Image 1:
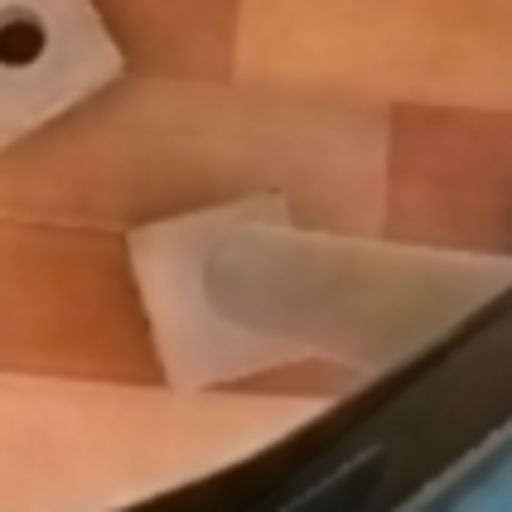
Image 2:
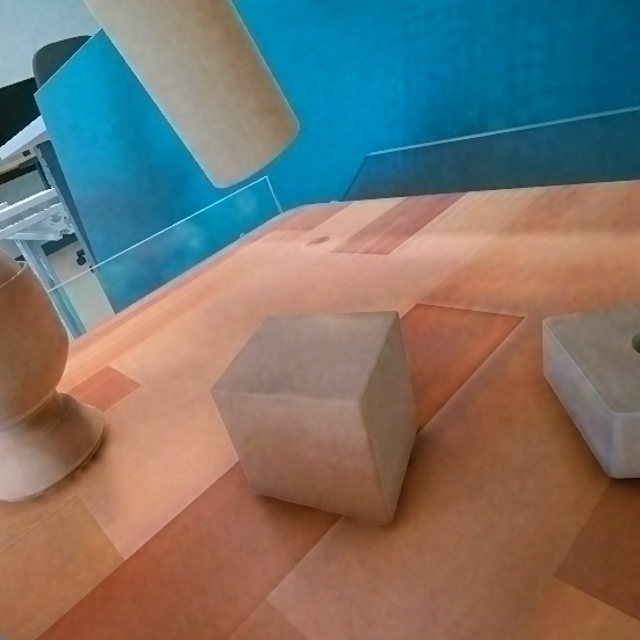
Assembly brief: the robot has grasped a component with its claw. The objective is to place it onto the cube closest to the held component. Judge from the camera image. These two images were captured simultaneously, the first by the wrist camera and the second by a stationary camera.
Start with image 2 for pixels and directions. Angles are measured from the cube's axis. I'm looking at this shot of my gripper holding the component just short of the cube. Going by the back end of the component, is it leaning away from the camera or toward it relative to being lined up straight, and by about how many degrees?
Toward the camera, 9°
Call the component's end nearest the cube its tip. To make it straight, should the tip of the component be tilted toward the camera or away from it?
The tip should be tilted 9° toward the camera.
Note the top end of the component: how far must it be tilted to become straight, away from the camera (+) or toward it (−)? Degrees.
9°
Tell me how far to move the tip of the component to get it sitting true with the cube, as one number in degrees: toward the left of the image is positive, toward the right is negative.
15°
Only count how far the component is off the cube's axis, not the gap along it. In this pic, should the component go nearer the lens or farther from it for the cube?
Farther
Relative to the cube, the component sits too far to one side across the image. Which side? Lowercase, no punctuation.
right
